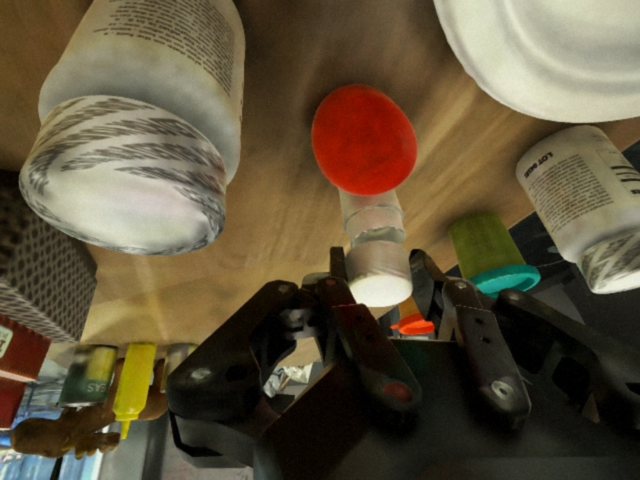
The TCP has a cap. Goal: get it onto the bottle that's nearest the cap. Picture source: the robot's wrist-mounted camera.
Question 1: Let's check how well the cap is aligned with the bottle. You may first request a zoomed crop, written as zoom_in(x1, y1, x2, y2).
zoom_in(310, 190, 440, 320)
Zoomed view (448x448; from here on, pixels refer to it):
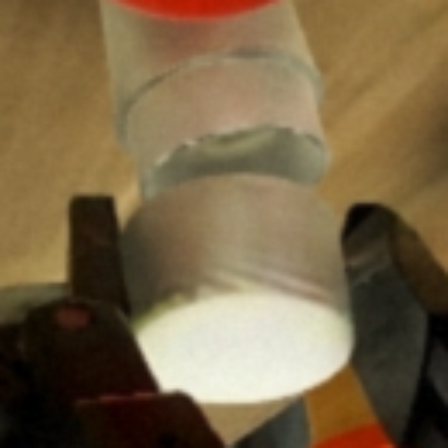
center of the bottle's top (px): (233, 180)
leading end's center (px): (227, 240)
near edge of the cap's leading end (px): (213, 174)
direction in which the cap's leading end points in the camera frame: [0.02, -0.78, 0.62]
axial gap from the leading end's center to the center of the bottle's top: 8.5 mm
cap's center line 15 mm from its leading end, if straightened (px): (246, 331)
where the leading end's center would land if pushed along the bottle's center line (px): (217, 192)
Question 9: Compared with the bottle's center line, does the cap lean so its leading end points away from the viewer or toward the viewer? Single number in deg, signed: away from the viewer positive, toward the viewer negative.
9
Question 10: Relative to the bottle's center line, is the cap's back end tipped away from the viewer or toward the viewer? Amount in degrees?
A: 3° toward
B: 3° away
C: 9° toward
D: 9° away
C
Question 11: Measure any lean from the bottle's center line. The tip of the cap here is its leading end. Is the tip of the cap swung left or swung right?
It's swung right.
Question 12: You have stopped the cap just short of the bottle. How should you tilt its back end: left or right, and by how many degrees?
Right, 5°
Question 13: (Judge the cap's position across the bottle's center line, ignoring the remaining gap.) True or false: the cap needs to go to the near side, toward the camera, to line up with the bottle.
True
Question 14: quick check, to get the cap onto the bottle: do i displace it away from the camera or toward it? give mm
toward the camera, 2.8 mm
